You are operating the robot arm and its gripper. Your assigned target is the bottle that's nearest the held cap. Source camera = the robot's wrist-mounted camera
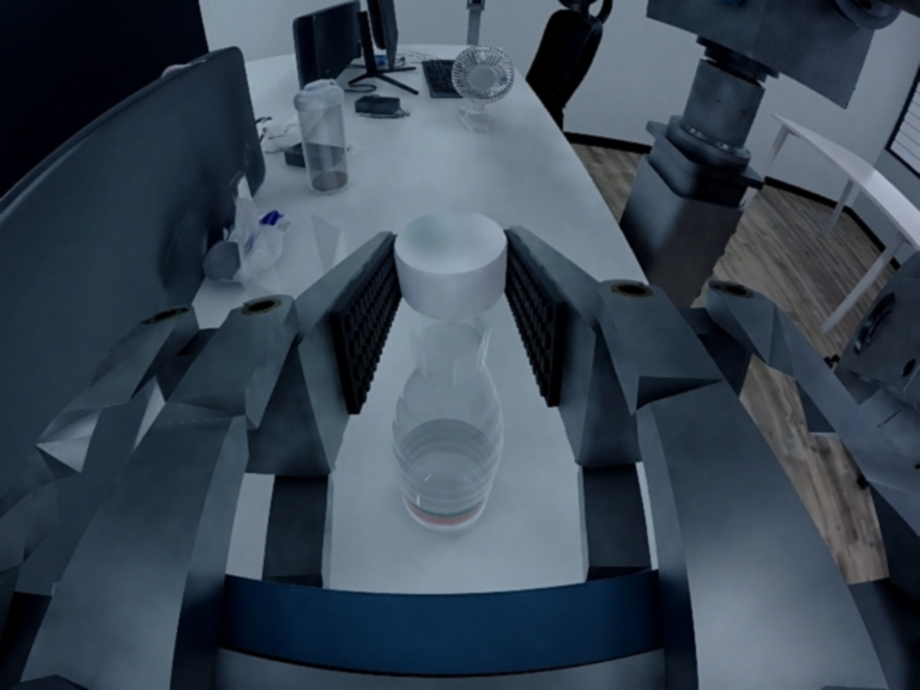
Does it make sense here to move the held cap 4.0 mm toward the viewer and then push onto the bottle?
No. Swing the held cap's upper end 5° to the right, pivoting on its lower end. Then make that move, and slide it straight on.
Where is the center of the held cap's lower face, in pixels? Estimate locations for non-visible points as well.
[452, 285]
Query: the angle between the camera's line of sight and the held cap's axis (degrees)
49°
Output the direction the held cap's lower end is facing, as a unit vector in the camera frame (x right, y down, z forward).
[0.03, 0.64, 0.76]
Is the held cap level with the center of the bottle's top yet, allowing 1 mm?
no
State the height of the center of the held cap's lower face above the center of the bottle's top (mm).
16.1 mm
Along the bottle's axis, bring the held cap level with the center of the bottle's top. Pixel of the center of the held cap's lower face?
[451, 319]
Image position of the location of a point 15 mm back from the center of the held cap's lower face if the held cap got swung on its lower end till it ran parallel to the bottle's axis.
[454, 249]
